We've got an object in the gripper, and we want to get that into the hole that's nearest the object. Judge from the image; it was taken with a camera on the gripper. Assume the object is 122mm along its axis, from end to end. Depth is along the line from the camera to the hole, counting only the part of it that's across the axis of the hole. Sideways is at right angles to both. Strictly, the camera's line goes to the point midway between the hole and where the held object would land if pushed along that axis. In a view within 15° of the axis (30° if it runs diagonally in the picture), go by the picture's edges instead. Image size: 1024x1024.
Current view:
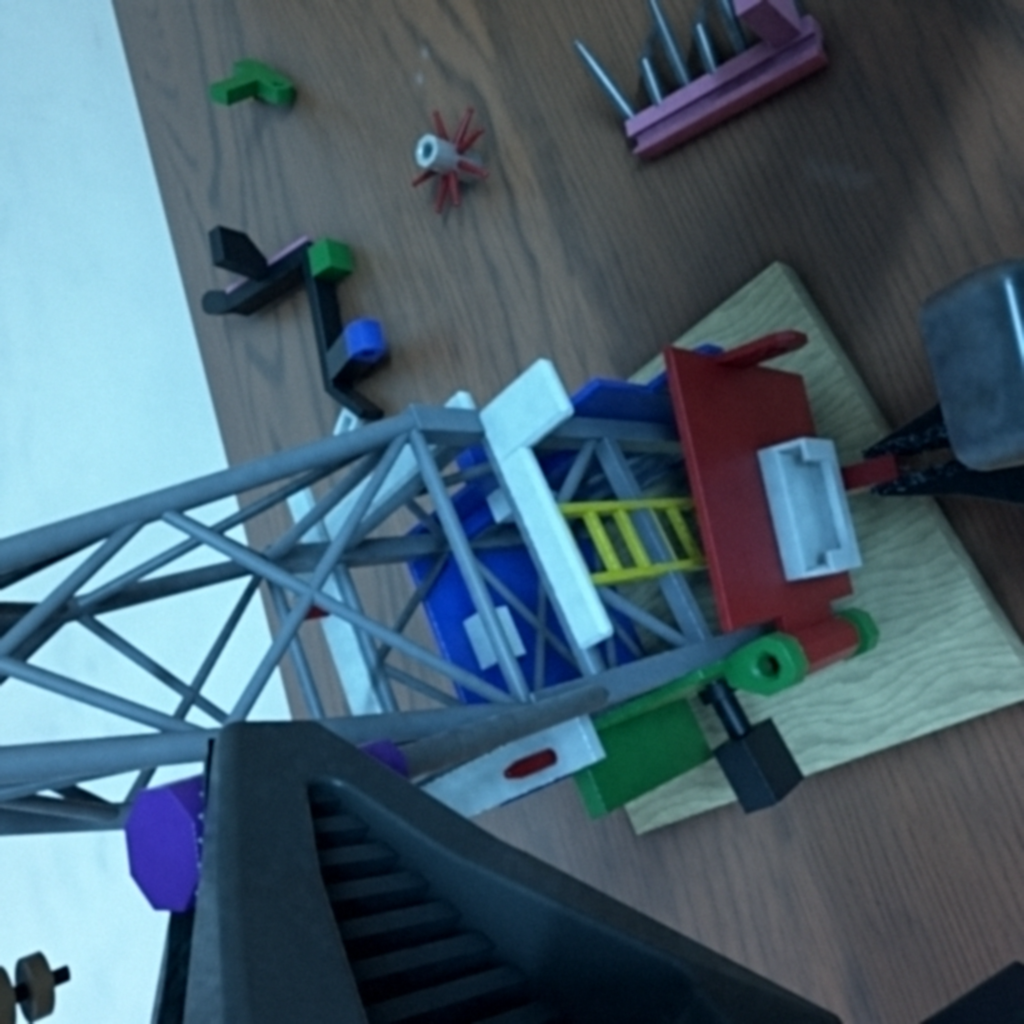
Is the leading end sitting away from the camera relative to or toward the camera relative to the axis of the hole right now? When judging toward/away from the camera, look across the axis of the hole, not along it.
away

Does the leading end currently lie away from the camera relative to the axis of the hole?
yes

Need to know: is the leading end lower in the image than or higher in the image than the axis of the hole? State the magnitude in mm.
higher, 7.7 mm

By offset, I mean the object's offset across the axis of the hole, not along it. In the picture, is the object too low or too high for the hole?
It's too high in the picture.

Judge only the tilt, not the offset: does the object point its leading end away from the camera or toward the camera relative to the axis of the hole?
away

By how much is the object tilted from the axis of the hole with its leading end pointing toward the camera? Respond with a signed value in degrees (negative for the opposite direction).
-9
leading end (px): (605, 693)
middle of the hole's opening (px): (765, 666)
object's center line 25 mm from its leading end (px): (554, 711)
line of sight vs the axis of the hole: 28°
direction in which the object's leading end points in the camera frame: [0.55, 0.02, 0.83]
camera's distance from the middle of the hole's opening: 26.2 cm
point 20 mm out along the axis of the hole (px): (733, 679)
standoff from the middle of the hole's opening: 64.4 mm
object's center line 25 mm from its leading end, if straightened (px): (540, 715)
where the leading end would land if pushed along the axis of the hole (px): (729, 651)
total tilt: 9°
